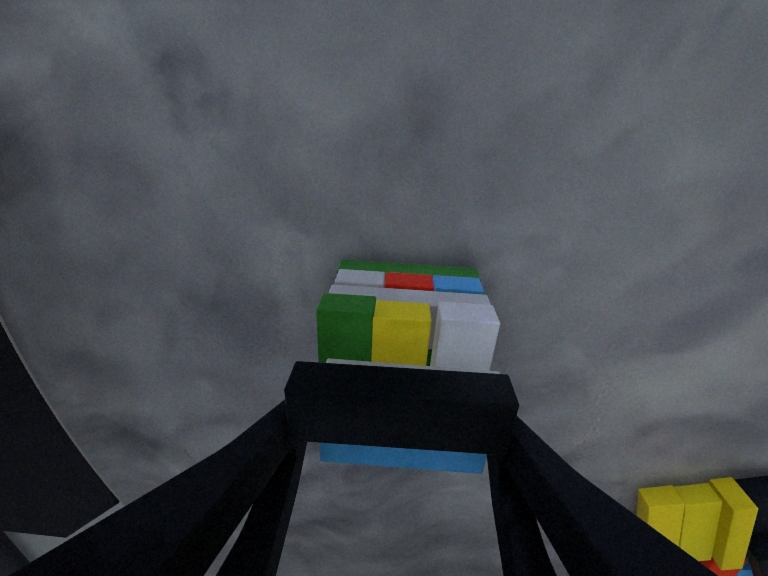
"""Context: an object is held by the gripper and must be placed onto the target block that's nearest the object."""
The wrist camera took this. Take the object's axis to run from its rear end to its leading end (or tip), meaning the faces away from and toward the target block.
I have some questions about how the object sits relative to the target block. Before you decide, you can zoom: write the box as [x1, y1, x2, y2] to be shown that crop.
[290, 180, 610, 500]
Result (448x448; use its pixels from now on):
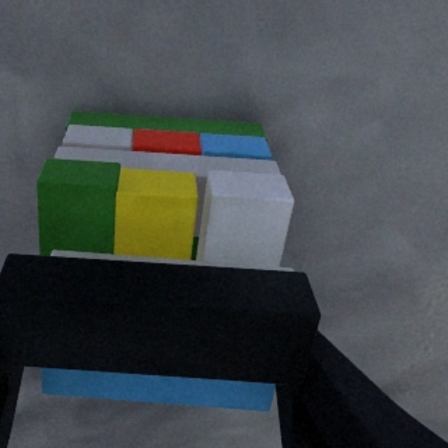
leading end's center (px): (153, 297)
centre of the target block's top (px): (154, 226)
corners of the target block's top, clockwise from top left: (115, 190), (200, 196), (192, 260), (112, 255)
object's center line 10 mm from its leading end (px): (152, 341)
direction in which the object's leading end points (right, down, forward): [0.05, -0.46, 0.89]

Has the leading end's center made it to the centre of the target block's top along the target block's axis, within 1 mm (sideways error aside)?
no
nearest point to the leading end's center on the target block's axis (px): (153, 284)
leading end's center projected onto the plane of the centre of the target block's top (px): (154, 238)

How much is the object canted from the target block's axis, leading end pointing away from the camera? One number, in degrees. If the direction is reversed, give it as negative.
-0.1

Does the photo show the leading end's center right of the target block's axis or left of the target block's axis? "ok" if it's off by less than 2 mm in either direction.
ok

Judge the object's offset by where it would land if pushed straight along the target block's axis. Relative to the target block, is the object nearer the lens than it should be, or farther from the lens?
Farther

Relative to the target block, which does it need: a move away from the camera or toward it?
toward
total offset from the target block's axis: 3 mm
